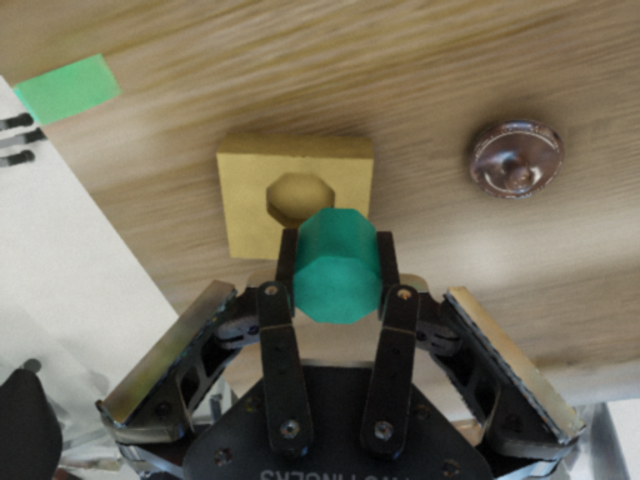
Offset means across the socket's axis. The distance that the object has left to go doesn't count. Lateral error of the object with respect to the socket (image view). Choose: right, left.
Right
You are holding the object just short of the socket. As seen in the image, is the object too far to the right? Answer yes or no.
Yes
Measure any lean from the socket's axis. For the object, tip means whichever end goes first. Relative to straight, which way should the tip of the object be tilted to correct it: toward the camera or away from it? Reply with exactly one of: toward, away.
toward
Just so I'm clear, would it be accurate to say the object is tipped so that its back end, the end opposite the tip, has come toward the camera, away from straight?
Yes
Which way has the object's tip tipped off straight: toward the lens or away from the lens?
Away from the lens, by 3°.
